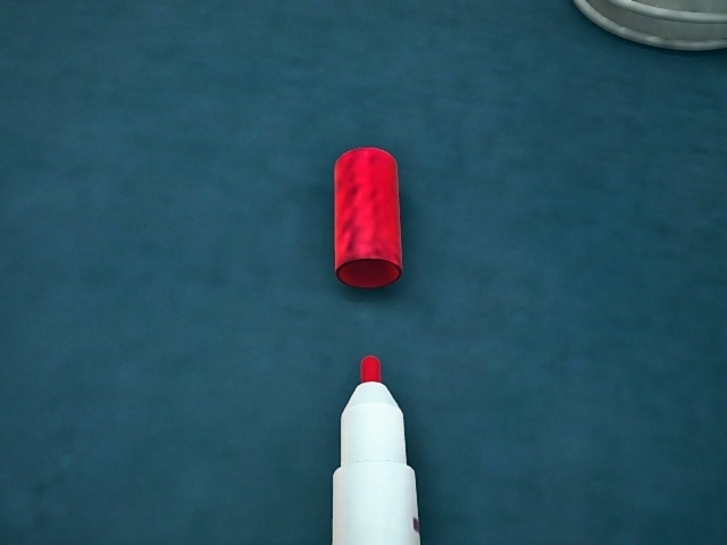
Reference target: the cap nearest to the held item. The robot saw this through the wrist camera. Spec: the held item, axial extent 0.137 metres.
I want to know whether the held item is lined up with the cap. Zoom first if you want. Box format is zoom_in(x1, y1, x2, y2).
zoom_in(160, 130, 550, 520)
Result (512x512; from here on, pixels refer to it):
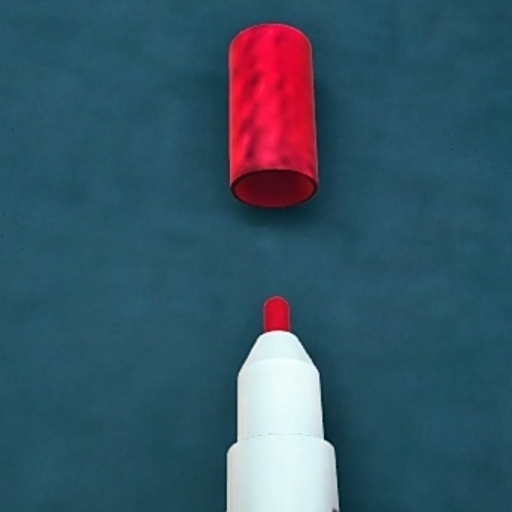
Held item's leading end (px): (276, 300)
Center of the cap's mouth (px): (274, 190)
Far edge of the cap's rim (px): (274, 206)
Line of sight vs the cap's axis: 63.3 deg
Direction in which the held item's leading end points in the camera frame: [-0.02, -0.77, 0.64]
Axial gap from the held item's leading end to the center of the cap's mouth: 21.5 mm
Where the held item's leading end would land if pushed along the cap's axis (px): (272, 179)
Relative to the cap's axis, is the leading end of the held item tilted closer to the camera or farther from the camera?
Farther
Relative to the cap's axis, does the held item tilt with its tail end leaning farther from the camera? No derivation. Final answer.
No
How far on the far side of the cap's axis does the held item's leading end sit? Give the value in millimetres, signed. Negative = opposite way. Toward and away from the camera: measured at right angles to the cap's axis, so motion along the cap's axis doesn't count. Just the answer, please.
-4.2
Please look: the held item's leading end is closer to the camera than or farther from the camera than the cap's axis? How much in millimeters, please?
4.2 mm closer
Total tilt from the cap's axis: 13.2 deg
